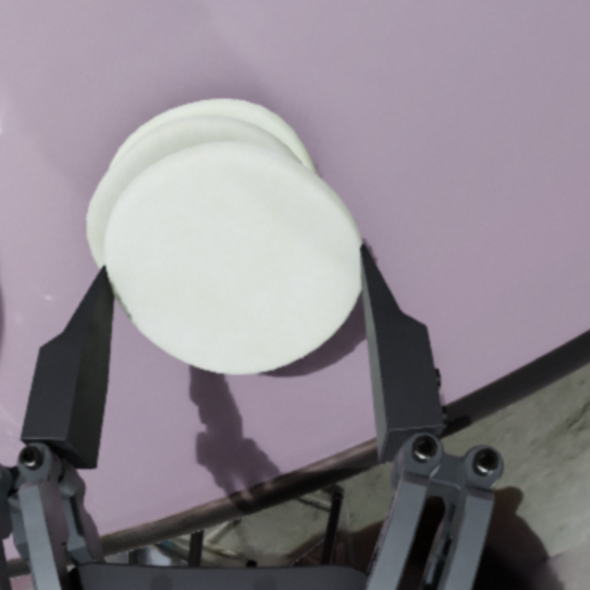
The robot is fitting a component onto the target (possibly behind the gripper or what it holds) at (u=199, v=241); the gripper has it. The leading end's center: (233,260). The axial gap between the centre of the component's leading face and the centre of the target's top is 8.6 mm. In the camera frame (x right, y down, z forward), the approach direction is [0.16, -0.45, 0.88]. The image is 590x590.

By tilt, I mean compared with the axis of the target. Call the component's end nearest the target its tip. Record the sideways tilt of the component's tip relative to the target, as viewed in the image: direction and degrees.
Left, 3°
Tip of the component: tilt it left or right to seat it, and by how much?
Right by 3°
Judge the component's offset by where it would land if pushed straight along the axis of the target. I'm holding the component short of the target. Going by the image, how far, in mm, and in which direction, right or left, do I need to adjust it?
11.6 mm, left
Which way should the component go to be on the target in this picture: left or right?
left
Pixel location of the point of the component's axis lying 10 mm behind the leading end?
(231,278)
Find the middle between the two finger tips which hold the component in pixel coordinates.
(232,248)
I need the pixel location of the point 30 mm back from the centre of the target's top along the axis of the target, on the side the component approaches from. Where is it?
(181,290)
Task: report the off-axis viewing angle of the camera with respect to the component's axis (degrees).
30
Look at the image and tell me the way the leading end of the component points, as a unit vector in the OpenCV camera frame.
[0.11, -0.49, 0.86]
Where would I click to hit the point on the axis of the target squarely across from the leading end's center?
(194,253)
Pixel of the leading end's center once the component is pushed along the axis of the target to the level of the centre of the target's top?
(236,247)
